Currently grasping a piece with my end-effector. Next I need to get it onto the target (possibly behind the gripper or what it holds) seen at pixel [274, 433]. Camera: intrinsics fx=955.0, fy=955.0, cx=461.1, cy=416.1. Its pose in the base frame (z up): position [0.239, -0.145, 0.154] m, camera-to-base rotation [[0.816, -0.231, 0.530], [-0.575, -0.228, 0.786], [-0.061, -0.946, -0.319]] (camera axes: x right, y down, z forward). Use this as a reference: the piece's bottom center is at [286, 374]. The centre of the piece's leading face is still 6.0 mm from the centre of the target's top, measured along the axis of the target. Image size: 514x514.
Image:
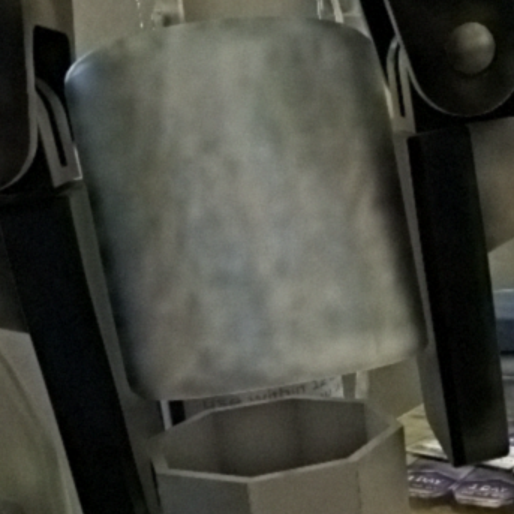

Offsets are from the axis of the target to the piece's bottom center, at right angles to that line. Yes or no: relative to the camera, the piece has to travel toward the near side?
Yes
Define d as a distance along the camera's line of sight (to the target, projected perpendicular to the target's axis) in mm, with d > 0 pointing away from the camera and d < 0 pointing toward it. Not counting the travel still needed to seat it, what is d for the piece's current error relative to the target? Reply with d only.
3
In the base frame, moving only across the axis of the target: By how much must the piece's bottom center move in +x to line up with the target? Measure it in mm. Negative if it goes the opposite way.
-3
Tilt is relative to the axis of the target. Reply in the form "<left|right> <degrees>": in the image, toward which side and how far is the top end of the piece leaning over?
left 3
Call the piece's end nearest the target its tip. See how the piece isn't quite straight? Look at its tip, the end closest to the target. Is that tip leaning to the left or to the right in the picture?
Right
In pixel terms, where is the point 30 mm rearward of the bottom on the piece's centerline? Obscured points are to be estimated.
[238, 114]
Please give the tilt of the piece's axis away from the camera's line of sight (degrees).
85°
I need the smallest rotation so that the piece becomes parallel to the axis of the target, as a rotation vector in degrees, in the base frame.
[11, -1, 0]
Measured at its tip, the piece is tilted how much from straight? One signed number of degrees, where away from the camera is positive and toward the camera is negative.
-11°
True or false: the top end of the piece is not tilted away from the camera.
False
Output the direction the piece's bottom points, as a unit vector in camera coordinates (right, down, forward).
[0.15, 0.98, 0.15]
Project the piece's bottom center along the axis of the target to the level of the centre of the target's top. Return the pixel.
[292, 422]
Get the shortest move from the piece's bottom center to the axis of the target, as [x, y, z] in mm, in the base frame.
[-3.4, -2.0, 0.0]
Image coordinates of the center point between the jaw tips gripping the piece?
[307, 473]
